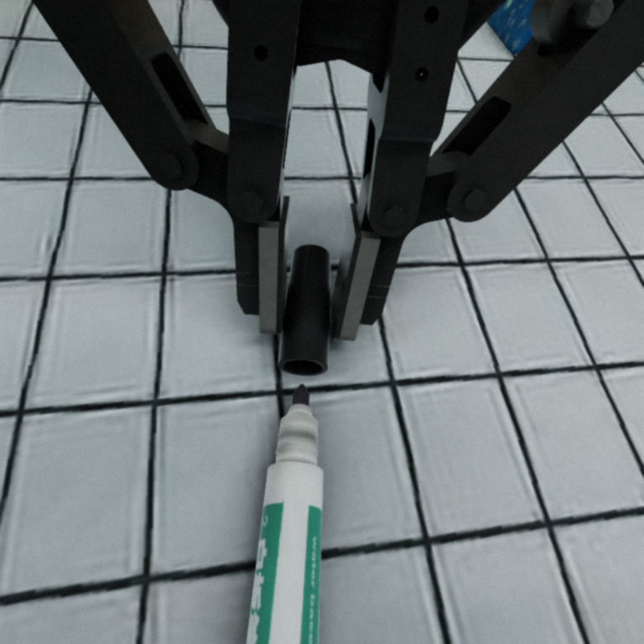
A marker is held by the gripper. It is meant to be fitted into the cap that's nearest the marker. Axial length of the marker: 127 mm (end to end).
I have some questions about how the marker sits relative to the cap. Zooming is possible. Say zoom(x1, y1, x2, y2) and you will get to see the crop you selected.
zoom(210, 330, 380, 500)
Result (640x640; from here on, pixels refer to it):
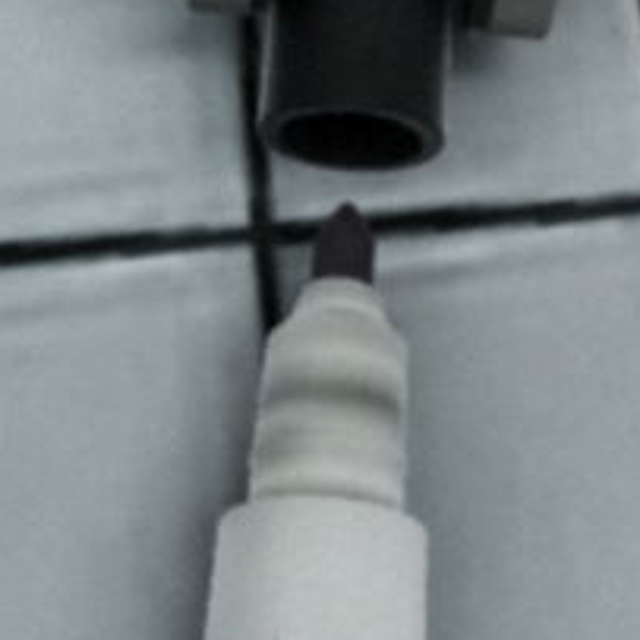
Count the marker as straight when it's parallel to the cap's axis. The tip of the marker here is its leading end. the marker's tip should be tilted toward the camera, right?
yes
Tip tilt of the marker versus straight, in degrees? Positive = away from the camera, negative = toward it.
+10°
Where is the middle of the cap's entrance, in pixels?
(351,140)
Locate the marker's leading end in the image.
(347,205)
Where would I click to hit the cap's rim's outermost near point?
(353,112)
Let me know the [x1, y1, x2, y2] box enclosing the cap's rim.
[278, 112, 424, 166]
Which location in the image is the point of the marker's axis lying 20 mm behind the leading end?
(329,446)
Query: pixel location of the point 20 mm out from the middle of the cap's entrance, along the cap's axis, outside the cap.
(332,384)
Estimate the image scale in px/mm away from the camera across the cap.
4.4
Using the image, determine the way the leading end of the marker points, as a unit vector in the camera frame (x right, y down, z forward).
[0.04, -0.79, 0.61]
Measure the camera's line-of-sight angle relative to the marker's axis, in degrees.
61
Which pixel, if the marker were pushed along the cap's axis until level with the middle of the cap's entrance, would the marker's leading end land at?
(352,141)
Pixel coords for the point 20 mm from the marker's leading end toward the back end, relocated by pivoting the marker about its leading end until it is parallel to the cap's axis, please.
(327,459)
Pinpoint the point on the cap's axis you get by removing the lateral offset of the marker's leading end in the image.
(346,204)
